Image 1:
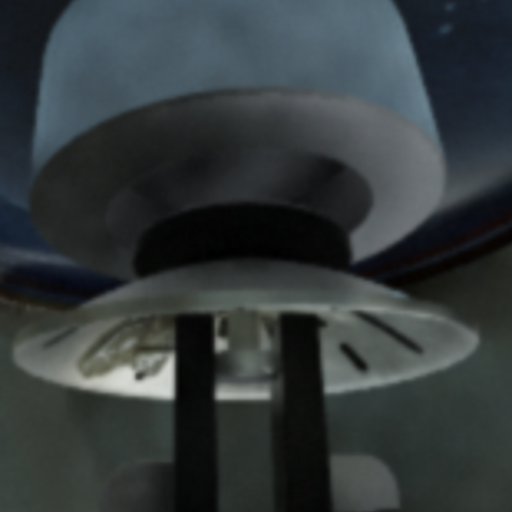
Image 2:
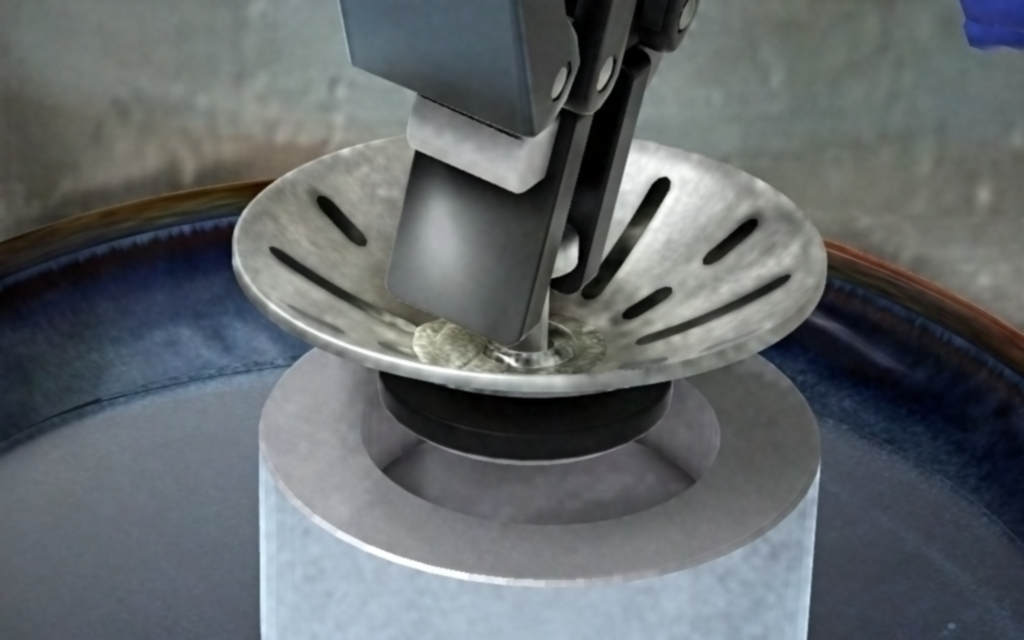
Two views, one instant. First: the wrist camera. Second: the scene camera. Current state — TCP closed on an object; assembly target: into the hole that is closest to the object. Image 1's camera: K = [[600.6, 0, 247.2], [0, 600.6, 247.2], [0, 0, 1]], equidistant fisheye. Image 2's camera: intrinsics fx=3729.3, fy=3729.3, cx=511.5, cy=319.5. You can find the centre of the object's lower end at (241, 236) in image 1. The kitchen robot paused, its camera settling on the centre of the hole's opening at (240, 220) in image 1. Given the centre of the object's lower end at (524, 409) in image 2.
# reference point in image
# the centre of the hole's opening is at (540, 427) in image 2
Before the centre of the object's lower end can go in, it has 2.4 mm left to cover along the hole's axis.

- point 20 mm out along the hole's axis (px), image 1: (249, 320)
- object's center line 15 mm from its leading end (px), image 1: (244, 311)
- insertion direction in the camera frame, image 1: [-0.09, -0.92, 0.39]
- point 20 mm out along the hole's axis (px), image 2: (544, 305)
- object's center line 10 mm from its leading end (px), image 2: (526, 346)
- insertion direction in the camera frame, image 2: [-0.03, 0.87, 0.49]
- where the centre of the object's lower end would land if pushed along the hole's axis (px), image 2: (523, 423)
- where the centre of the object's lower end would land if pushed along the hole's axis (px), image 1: (240, 225)
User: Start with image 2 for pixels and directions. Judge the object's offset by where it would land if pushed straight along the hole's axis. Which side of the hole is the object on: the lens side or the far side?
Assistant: the far side
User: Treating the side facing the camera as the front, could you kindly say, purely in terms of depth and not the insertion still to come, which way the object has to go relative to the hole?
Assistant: Toward the front
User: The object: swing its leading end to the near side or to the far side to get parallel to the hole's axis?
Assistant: far side
